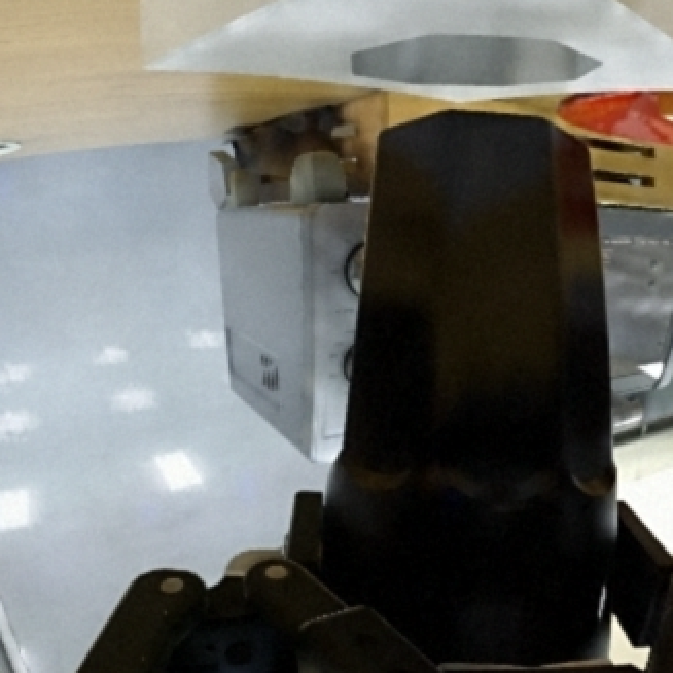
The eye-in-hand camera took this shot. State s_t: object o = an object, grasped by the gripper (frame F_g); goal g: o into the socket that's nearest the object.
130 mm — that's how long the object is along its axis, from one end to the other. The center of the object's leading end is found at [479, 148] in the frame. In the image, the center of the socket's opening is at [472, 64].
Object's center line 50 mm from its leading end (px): [478, 349]
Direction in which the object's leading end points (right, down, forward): [0.03, -0.99, -0.12]
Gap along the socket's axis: 19.6 mm
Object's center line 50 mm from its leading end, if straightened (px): [479, 345]
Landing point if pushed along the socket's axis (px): [477, 72]
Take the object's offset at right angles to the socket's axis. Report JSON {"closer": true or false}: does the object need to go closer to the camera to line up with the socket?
{"closer": true}
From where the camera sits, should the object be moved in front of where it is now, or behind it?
in front
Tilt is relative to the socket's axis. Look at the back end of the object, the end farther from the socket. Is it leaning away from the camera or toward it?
Toward it
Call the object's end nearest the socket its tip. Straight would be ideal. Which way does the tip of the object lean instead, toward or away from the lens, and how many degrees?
Away from the lens, 16°
